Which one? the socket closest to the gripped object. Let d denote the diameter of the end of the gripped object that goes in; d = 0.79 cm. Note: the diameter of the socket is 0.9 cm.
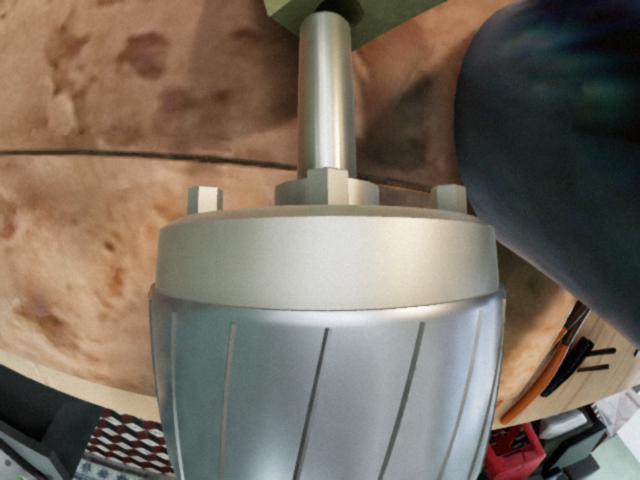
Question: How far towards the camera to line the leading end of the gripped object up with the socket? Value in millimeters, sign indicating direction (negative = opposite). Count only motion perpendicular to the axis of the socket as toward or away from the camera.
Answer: -1.5
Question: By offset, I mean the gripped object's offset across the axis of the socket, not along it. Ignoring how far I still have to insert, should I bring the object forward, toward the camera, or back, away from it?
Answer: I should bring it back.
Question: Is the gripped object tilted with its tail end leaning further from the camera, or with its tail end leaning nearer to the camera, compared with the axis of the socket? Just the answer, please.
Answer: Further
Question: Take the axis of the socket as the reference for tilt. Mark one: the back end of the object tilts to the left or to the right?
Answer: left
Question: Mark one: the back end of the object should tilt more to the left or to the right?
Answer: right
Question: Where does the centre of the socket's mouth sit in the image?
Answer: (338, 15)
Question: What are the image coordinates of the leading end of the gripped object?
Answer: (324, 24)
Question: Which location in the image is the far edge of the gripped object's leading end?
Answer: (332, 38)
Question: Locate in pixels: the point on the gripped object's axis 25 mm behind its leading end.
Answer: (326, 167)
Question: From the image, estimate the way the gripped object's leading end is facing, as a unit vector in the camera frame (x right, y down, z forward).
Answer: [0.00, -1.00, 0.04]
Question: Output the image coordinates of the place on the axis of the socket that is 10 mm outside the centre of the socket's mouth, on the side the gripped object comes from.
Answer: (357, 53)
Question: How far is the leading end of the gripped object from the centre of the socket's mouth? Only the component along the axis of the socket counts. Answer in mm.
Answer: 2.6 mm
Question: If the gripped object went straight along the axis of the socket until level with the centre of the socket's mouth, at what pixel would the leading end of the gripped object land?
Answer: (320, 15)
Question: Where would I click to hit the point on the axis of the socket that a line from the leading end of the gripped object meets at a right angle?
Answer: (343, 24)
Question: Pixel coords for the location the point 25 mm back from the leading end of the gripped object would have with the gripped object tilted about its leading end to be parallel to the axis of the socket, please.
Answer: (376, 152)
